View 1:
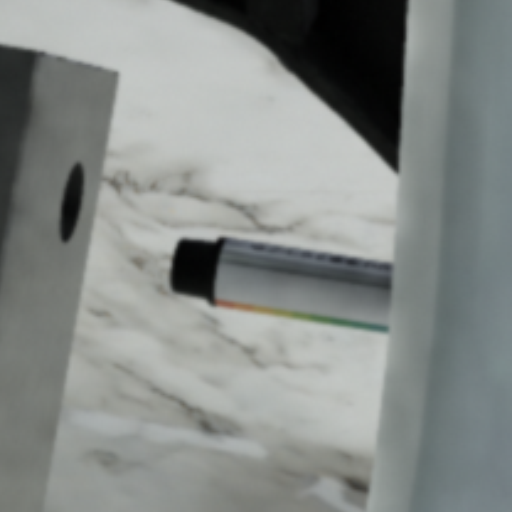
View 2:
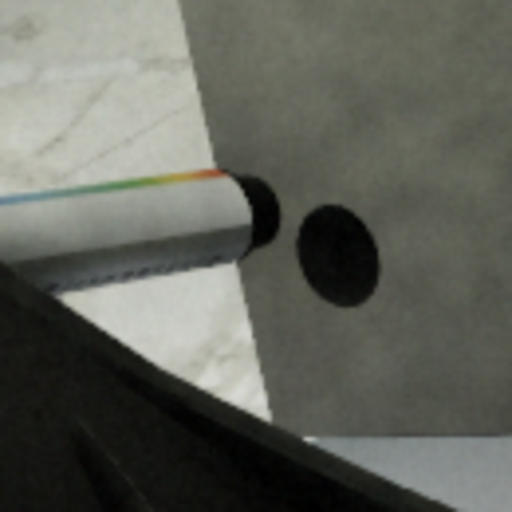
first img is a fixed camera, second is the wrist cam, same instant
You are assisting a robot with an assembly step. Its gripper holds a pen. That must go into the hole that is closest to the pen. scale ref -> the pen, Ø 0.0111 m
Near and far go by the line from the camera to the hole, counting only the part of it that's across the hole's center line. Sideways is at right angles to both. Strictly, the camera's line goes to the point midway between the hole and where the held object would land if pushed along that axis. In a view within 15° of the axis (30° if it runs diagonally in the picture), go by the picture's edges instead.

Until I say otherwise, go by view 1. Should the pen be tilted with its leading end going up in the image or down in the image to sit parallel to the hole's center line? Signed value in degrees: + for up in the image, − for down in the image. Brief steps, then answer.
Leading end at [176, 265]
30 mm back along its center line: [363, 294]
If it were straight, that would be at [362, 299]
The difference has a component of 4.7 px up in the image
At about 6.47 px/mm, that's 4.7 / 6.47 = 0.7 mm
Its rear end leans asin(0.7 / 30) = 1° that way, so its leading end points down in the image
So: 1
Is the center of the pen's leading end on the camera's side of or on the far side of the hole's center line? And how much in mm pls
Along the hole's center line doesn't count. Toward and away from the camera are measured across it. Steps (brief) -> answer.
View 1: leading end at [176, 265], hole at [71, 202]
View 2: leading end at [254, 210], hole at [337, 255]
Let g be the gap along the axis, d the offset away from view 1's camera, and s the offset downward in view 1
s ≈ 6.8 mm
In view 1 it looks 17.9 mm out along the axis: 0.97 g + 0.23 d = 17.9
In view 2 it looks 8.5 mm out along the axis: 0.59 g + 0.81 d - 0.03 s = 8.5
Solving: g = 19.2 mm, d = -3.3 mm
So: camera's side, 3.3 mm
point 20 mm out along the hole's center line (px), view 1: [193, 224]
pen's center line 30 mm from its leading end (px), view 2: [88, 235]
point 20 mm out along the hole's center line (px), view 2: [242, 270]
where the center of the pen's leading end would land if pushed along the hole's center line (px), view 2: [344, 200]
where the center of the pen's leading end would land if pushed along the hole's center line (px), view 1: [59, 243]
